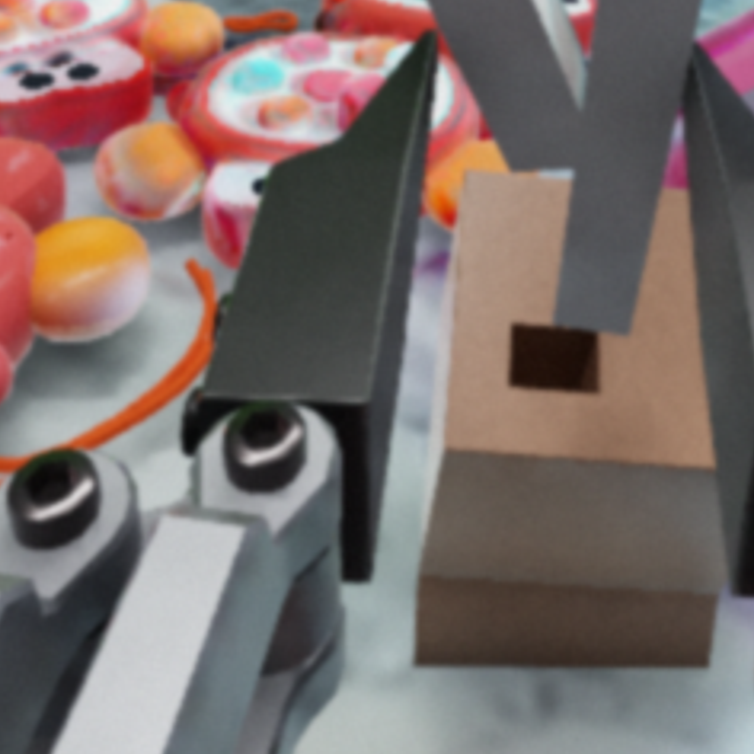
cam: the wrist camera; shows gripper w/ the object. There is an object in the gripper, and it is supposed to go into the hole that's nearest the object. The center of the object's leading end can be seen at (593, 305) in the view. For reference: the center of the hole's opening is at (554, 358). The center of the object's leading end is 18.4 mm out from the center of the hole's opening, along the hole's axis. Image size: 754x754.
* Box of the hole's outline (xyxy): [508, 322, 599, 394]
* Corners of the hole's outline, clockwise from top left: (511, 322), (598, 330), (599, 394), (508, 387)
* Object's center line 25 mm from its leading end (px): (614, 207)
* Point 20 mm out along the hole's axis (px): (574, 292)
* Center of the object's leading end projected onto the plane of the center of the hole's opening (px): (573, 365)
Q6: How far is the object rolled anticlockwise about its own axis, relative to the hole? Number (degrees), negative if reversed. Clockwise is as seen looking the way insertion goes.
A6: -6
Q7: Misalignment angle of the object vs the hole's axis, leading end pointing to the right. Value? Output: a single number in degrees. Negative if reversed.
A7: 3
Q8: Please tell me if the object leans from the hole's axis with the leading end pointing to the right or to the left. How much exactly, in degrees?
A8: 3 degrees right
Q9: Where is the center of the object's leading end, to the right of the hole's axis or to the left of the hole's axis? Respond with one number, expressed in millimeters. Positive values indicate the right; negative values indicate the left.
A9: 3
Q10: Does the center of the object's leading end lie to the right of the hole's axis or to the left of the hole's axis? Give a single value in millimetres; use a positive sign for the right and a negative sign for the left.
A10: 3
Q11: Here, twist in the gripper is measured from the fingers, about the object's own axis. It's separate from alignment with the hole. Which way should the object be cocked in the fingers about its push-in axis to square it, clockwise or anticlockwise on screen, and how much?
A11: anticlockwise, 6°
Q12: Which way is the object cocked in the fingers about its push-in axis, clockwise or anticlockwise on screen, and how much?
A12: clockwise, 6°
